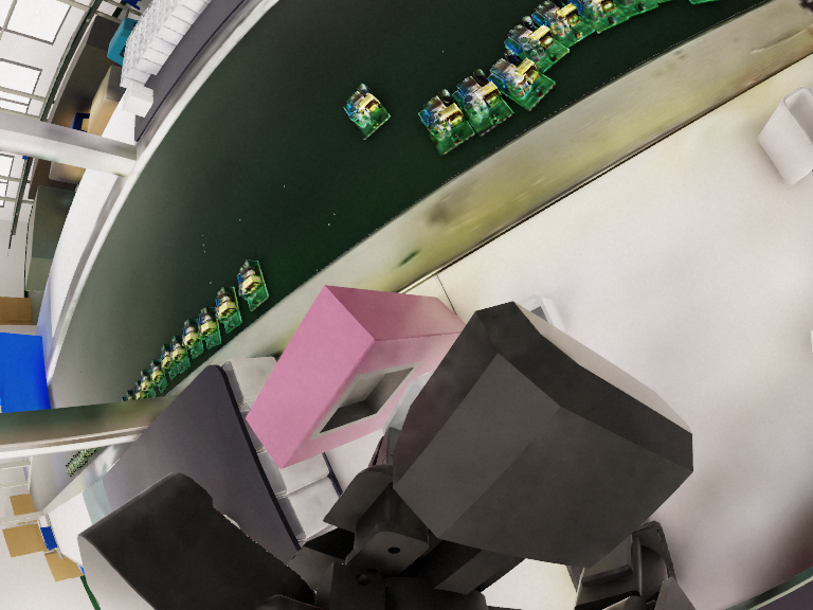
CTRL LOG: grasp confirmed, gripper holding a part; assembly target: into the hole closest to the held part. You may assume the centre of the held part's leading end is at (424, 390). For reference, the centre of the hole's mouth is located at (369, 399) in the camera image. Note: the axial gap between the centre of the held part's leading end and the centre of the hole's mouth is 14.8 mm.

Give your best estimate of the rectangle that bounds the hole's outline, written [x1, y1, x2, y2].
[319, 367, 414, 433]
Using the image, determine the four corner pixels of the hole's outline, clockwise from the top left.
(359, 379), (414, 367), (376, 413), (319, 433)
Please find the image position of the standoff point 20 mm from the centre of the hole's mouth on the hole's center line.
(395, 428)
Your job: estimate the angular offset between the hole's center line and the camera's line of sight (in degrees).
73
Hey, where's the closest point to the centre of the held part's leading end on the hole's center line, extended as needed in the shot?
(388, 420)
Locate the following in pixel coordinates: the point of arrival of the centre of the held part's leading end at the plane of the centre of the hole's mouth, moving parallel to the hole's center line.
(404, 369)
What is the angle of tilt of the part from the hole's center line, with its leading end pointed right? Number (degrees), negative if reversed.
-4
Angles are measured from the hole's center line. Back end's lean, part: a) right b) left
a
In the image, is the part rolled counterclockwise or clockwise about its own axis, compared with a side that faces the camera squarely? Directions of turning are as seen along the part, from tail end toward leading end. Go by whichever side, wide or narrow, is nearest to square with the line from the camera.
counterclockwise
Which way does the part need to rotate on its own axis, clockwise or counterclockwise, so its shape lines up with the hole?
clockwise
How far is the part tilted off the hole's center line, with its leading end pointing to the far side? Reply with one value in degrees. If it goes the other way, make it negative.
2
